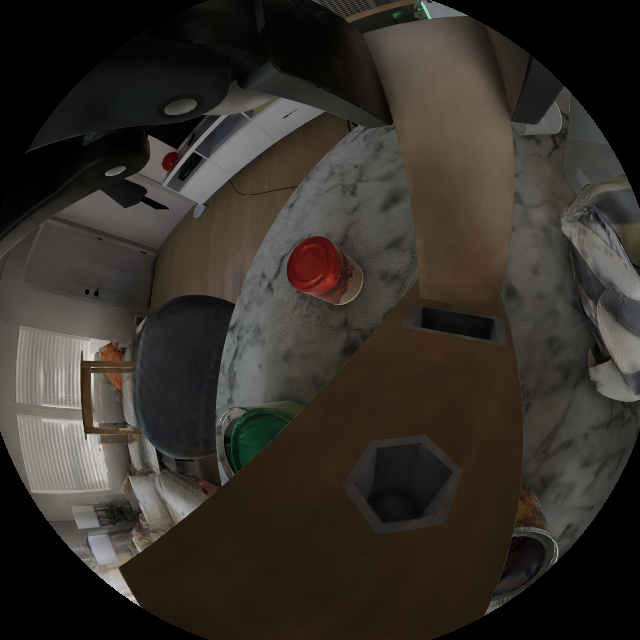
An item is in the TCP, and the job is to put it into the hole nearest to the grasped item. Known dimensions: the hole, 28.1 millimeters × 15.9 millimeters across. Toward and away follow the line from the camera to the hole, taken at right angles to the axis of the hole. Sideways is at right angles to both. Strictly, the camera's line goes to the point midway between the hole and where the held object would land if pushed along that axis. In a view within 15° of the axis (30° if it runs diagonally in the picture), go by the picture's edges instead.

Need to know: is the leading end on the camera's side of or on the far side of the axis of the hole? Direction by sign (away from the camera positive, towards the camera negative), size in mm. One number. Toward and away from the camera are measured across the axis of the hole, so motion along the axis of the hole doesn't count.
+3
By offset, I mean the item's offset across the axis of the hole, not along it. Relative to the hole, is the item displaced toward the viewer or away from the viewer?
Away from the viewer
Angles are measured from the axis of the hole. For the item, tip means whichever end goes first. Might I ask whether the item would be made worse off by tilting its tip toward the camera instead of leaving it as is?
No
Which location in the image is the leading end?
(460, 291)
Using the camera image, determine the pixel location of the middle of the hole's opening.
(456, 322)
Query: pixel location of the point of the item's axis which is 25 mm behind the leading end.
(463, 220)
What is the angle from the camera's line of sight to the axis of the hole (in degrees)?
64
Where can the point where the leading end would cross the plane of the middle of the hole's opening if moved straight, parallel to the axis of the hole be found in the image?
(457, 319)
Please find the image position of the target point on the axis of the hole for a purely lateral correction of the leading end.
(460, 294)
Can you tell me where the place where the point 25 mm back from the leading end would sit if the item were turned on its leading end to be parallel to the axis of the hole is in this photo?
(463, 213)
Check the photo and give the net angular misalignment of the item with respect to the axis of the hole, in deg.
21
